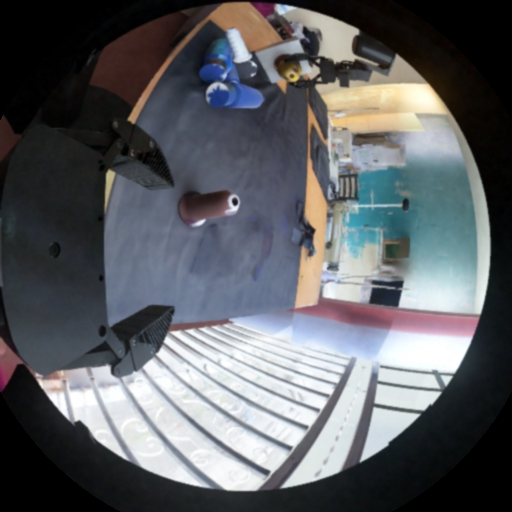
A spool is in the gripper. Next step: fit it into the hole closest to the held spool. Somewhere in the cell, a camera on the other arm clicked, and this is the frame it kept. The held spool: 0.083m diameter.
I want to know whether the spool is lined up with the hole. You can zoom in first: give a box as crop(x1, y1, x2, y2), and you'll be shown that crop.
crop(240, 20, 340, 120)
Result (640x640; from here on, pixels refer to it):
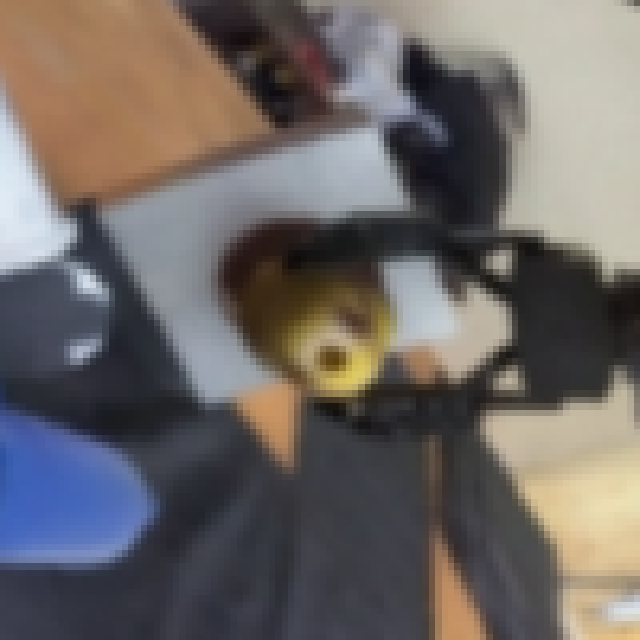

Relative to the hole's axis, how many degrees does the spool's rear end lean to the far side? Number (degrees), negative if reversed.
-4.6

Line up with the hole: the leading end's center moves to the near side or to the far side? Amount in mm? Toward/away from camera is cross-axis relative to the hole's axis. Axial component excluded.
Can't tell exactly from this view: probably between 17.0 mm to the near side and 0.0 mm. A closer look or another angle would help.
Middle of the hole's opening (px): (300, 286)
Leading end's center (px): (316, 319)
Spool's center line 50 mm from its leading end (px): (324, 340)
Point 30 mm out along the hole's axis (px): (304, 300)
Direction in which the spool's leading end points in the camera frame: [0.05, -0.92, 0.39]

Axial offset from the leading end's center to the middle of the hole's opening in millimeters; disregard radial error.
Can't tell exactly from this far: roughly 19 to 101 mm. A closer look would help.
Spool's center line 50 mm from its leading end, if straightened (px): (324, 346)
